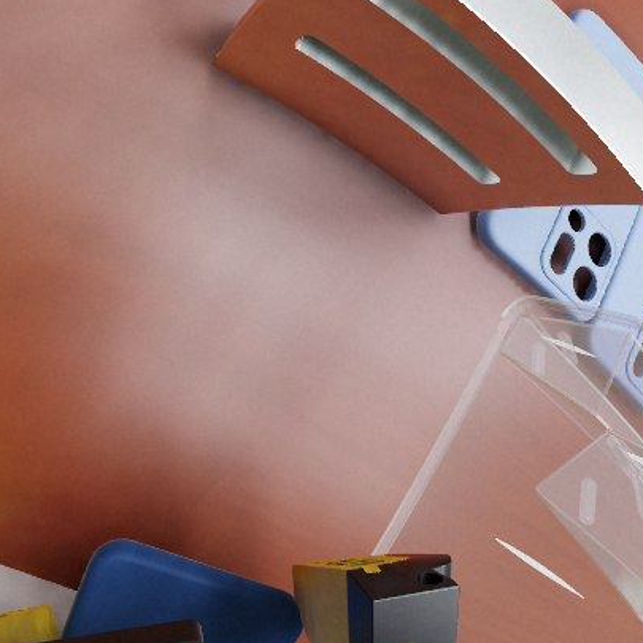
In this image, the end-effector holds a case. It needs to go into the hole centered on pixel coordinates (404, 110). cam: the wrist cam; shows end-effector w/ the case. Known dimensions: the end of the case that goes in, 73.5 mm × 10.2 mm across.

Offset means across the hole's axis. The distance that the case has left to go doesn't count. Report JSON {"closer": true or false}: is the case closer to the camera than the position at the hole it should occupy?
{"closer": false}

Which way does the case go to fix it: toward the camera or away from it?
Toward the camera, 6.2 mm.

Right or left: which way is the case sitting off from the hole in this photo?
right

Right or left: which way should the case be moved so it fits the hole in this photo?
left

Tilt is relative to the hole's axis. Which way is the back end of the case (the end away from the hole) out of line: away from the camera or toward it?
Away from the camera

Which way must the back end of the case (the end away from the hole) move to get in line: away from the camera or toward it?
Toward it
